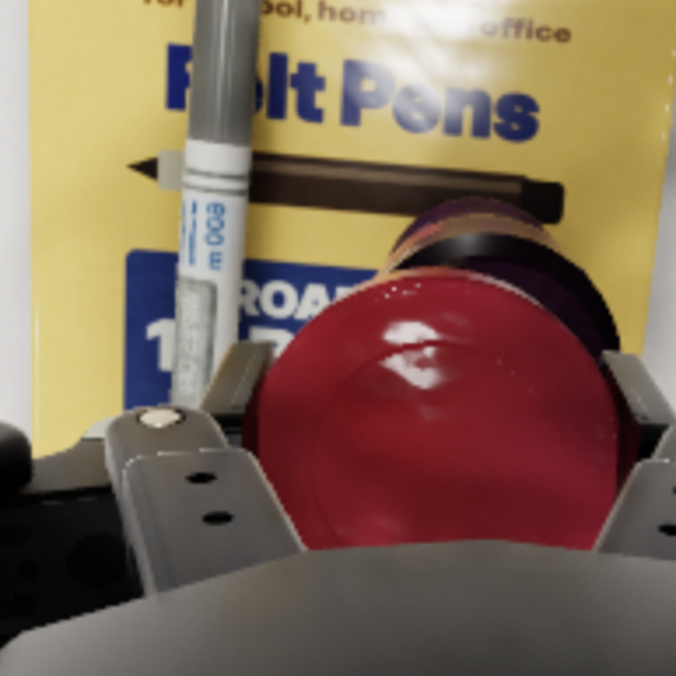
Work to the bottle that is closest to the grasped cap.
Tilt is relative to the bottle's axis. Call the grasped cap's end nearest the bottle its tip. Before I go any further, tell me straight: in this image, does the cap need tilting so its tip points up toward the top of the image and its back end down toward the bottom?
Yes

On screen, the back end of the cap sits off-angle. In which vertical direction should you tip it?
Down

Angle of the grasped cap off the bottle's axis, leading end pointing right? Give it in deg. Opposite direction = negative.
-1

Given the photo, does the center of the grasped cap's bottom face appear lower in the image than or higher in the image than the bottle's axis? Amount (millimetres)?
0.5 mm lower

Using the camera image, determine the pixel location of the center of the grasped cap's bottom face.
x=435, y=438

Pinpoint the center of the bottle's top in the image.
x=488, y=385

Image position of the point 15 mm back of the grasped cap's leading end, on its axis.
x=436, y=459

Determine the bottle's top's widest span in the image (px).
244

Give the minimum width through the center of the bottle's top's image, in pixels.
235

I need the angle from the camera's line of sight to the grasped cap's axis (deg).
10

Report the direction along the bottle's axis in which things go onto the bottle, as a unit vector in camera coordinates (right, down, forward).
[-0.04, -0.28, 0.96]

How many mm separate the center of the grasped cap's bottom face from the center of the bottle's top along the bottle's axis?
Can't tell exactly when looking along the axis: probably 25 to 47 mm. A side view would settle it.

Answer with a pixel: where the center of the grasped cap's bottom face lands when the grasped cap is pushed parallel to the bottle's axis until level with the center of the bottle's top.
x=437, y=388

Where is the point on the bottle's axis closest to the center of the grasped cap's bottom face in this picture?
x=495, y=434

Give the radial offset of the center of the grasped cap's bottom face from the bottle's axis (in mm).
8.8
